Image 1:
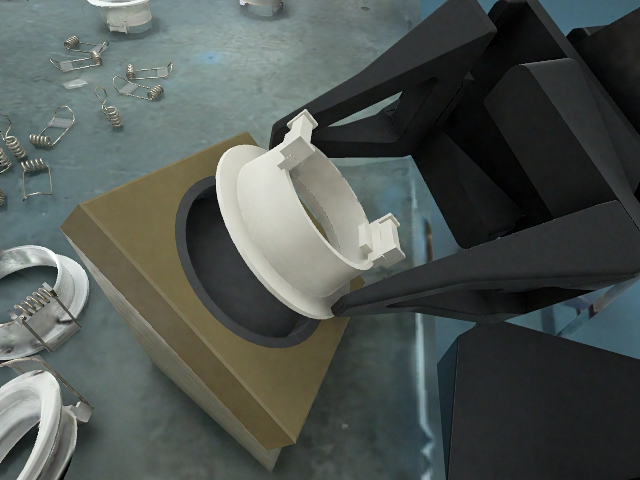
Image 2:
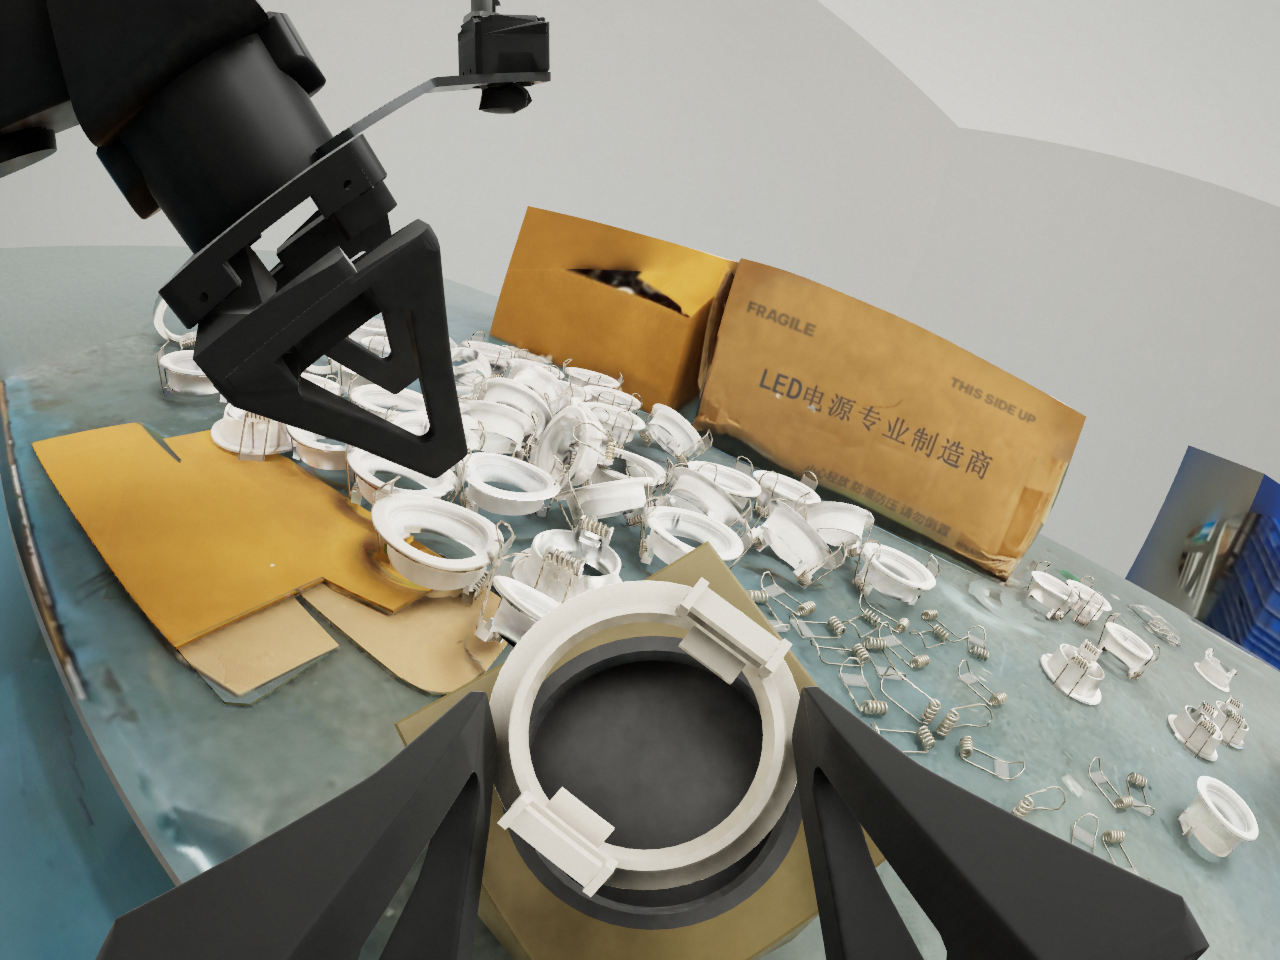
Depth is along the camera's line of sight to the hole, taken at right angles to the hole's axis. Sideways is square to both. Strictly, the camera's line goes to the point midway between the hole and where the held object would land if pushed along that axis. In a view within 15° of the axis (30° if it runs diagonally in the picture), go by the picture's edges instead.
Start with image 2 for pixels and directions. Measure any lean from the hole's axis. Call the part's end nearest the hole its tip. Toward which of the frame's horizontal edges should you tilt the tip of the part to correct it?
Toward the bottom edge
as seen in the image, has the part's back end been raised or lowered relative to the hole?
it's been lowered.
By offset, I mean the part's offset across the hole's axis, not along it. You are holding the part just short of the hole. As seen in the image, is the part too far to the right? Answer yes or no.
No
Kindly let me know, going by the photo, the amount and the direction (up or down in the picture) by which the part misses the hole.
Up, 8 mm
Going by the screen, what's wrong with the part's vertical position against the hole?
It's high
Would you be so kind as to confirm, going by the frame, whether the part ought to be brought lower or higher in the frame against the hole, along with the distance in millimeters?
Lower, 8 mm
